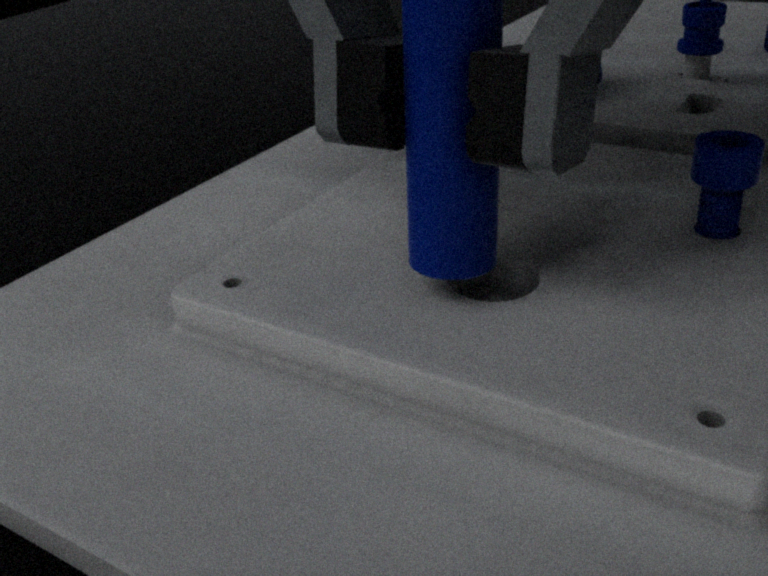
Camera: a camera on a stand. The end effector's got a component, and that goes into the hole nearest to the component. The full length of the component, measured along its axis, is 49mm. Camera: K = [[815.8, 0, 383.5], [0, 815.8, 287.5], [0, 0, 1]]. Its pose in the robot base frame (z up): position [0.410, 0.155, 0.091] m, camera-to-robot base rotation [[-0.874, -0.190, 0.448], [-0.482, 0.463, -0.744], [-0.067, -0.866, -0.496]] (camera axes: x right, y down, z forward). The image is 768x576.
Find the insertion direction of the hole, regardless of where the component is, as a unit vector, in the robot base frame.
[0.00, 0.00, -1.00]
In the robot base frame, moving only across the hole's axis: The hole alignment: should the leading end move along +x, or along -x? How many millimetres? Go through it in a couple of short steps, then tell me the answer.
Move right ≈ 7.6 mm, along [-0.91, -0.40, 0.00]
Move farther from the camera ≈ 4.2 mm, along [0.40, -0.91, 0.00]
x: 7.6 × -0.91 + 4.2 × 0.4 = -5.2 mm
Answer: -x, 5.2 mm
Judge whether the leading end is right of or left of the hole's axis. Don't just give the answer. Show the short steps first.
Leading end at (452, 262), hole at (493, 277)
Gap along the axis ≈ 5.7 mm
Pushed straight in, it lands at (453, 289)
Its miss has a component of 40.5 px left
Scale that way ≈ 5.32 px/mm
Offset = 40.5 / 5.32 = 7.6 mm
Answer: Left
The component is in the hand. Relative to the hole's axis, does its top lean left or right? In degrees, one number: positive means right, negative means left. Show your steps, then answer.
Leading end at (452, 262)
30 mm back along its center line: (452, 99)
If it were straight, that would be at (448, 102)
The difference has a component of 4.2 px right
At about 6.03 px/mm, that's 4.2 / 6.03 = 0.7 mm
Its top leans asin(0.7 / 30) = 1° that way, so its leading end points left
Answer: 1
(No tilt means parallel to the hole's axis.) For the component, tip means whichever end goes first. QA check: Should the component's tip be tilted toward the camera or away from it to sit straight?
The tip should be tilted 4° away from the camera.
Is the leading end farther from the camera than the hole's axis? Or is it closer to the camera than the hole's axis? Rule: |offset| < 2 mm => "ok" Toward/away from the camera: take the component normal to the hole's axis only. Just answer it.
Closer
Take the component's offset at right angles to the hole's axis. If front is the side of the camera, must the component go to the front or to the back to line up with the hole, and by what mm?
To the back, 4.2 mm.
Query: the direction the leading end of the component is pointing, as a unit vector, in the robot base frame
[0.00, 0.07, -1.00]
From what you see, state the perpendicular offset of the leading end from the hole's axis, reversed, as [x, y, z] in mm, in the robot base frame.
[-5.3, -6.9, 0.0]
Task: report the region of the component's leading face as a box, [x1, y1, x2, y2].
[408, 245, 496, 281]
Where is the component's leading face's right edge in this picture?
(496, 262)
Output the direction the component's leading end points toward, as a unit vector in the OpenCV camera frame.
[0.04, 0.90, 0.44]
